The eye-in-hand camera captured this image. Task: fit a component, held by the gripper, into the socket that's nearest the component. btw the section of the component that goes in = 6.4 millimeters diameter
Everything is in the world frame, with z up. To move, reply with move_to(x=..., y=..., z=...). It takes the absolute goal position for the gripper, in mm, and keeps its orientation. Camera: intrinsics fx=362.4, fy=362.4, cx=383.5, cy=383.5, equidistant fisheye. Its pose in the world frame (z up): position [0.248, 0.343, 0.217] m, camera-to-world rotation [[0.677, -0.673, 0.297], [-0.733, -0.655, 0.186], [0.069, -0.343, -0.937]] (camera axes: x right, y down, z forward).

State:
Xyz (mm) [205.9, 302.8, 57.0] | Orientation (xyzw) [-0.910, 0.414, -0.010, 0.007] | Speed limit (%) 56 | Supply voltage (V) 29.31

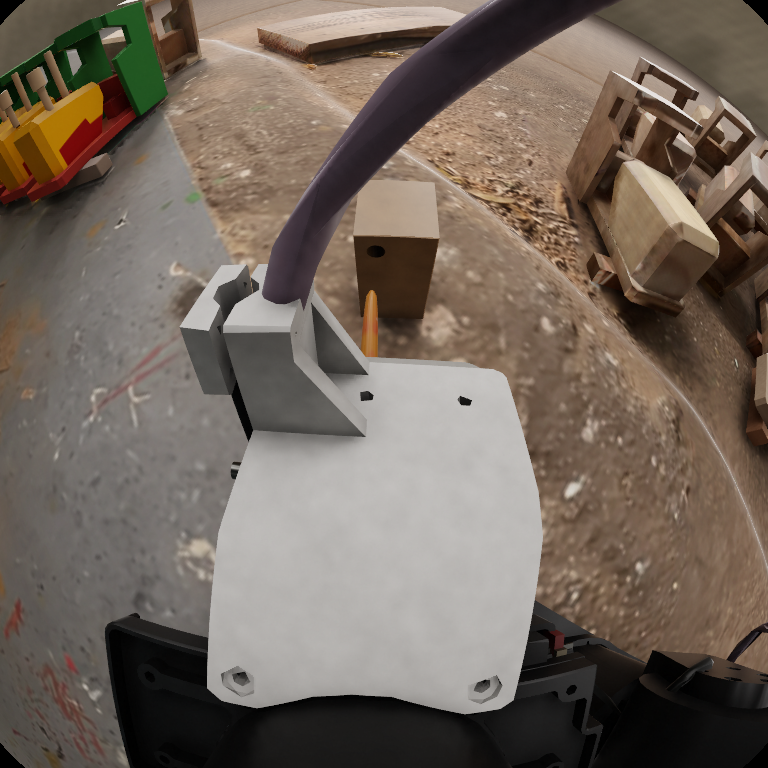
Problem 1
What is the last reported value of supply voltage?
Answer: 29.31 V
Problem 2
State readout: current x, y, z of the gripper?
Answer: [205.9, 302.8, 57.0]
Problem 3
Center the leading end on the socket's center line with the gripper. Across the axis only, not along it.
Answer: move_to(x=206.4, y=302.3, z=59.1)
